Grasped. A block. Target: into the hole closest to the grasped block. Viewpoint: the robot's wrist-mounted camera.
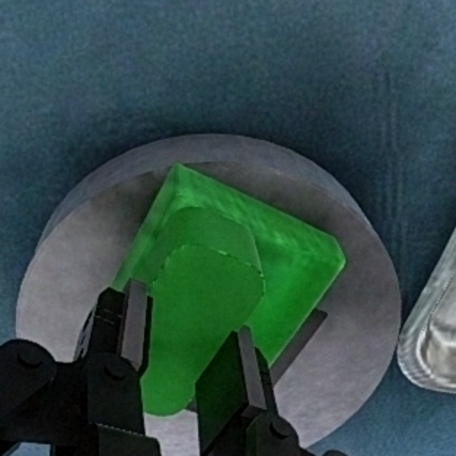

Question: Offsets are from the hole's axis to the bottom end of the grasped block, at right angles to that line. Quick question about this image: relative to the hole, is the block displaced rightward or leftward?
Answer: It's displaced rightward.
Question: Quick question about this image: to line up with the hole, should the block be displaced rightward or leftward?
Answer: It should be displaced leftward.
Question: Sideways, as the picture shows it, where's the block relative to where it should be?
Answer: Too far right
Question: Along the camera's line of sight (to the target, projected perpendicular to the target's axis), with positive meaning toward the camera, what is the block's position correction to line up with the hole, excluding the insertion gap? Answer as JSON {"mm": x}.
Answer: {"mm": -35}
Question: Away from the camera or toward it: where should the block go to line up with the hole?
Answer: Away from it
